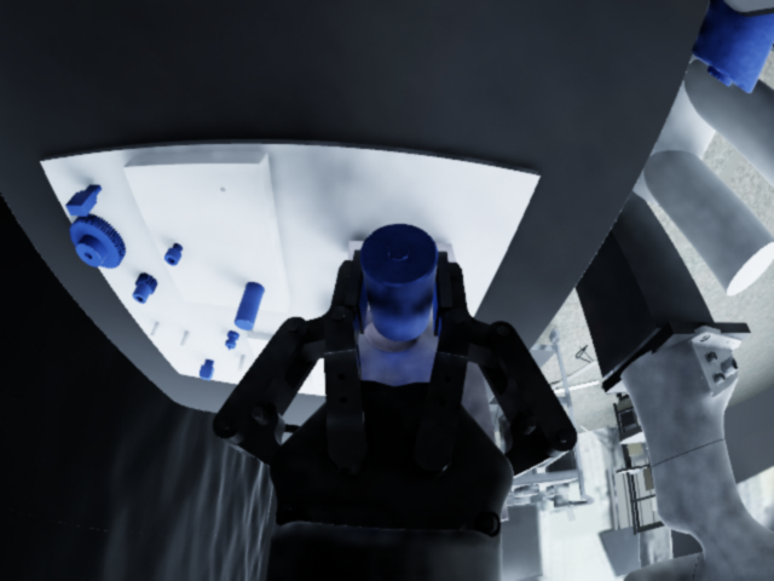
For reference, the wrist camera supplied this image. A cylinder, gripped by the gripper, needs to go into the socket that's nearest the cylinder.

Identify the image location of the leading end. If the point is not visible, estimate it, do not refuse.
[400, 315]
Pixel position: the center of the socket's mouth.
[392, 325]
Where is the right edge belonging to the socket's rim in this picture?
[421, 332]
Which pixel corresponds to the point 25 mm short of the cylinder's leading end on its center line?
[400, 293]
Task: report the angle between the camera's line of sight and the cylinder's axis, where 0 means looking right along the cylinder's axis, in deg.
26
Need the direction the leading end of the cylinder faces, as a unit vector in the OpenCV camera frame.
[0.05, 0.50, 0.87]
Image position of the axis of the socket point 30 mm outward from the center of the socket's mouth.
[398, 293]
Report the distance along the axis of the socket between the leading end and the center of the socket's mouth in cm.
0.5 cm
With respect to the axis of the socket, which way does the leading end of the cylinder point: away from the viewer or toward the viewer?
away
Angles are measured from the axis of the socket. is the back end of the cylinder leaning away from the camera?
no
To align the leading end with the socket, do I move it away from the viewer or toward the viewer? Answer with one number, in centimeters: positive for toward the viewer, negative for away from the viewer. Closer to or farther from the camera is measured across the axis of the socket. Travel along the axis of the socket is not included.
0.5
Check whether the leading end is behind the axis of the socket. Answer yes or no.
yes
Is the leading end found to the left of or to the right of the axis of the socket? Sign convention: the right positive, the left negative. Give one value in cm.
0.3
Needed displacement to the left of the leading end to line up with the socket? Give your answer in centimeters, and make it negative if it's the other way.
0.3
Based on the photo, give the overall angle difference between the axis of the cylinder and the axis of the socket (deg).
12
